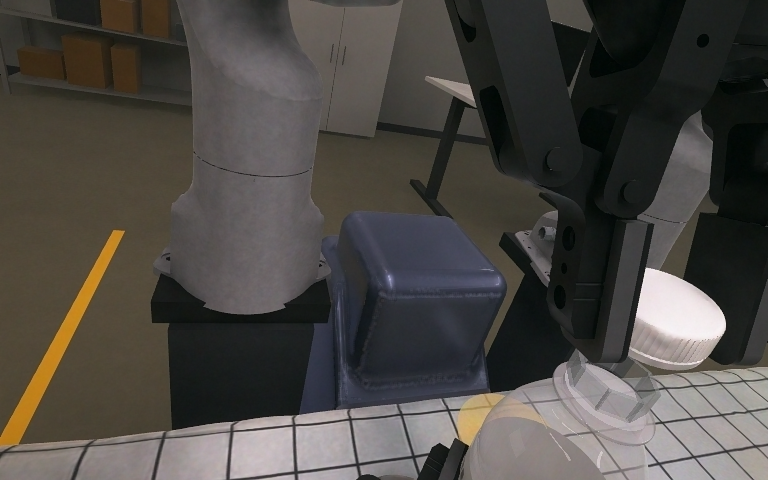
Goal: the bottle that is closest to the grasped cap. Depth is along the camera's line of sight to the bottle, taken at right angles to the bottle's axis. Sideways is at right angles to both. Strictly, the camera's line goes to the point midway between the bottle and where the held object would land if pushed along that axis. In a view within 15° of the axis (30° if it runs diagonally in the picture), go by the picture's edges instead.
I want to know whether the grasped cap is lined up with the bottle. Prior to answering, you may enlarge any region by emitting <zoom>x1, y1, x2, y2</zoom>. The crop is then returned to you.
<zoom>510, 240, 700, 430</zoom>
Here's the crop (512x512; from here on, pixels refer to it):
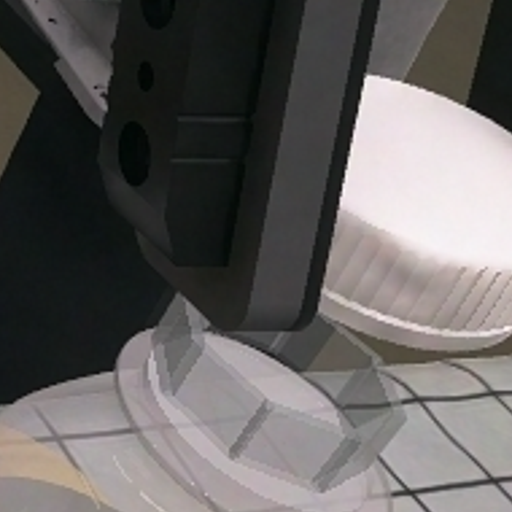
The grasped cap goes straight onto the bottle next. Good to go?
Not yet. Swing the grasped cap's rear end 3° right and 9° away from the camera, pivoting on its lower end. Then slide it straight on.
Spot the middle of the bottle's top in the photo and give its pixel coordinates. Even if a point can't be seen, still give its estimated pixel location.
(289, 350)
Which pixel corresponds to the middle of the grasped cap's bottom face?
(362, 240)
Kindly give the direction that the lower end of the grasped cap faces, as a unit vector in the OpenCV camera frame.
[-0.07, 0.83, 0.55]
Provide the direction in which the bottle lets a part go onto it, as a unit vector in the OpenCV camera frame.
[-0.22, 0.85, 0.47]
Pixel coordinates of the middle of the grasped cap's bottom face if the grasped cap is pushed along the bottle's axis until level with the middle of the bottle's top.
(288, 346)
